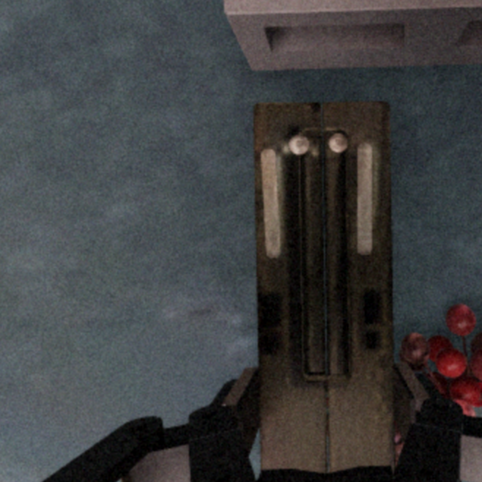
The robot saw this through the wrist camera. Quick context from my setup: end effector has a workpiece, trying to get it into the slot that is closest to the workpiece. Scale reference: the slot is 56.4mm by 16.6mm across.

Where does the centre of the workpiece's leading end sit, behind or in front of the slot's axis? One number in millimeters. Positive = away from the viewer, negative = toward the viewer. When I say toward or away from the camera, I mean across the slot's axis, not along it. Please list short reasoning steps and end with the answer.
Leading end at (321, 110), slot at (337, 38)
Gap along the axis ≈ 25.3 mm
Pushed straight in, it lands at (320, 47)
Its miss has a component of 8.4 px away from the viewer
Scale that way ≈ 1.44 px/mm
Offset = 8.4 / 1.44 = 5.8 mm
So: 5.8

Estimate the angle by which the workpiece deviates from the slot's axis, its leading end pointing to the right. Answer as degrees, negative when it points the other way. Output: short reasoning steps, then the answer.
Leading end at (321, 110)
50 mm back along its center line: (324, 227)
If it were straight, that would be at (324, 228)
The difference has a component of 0.5 px to the left
At about 2.3 px/mm, that's 0.5 / 2.3 = 0.2 mm
Its rear end leans asin(0.2 / 50) = 0° that way
So: 0

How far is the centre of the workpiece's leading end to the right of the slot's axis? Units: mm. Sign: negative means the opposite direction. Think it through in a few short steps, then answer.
Leading end at (321, 110), slot at (337, 38)
Gap along the axis ≈ 25.3 mm
Pushed straight in, it lands at (320, 47)
Its miss has a component of 17.7 px to the left
Scale that way ≈ 2.44 px/mm
Offset = 17.7 / 2.44 = 7.3 mm
So: -7.3

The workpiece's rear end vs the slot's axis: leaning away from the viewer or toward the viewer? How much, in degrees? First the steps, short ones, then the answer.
If it were straight, the workpiece would be seen about 70° from end-on
It's seen about 64° from end-on
Its rear end leans 70 - 64 = 6° toward the viewer, so its leading end points away from the viewer
So: toward, 6°

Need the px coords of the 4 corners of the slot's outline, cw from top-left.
(263, 27), (413, 22), (404, 47), (271, 51)

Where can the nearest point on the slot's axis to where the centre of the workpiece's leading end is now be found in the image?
(339, 104)

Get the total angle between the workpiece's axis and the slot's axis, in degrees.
5°
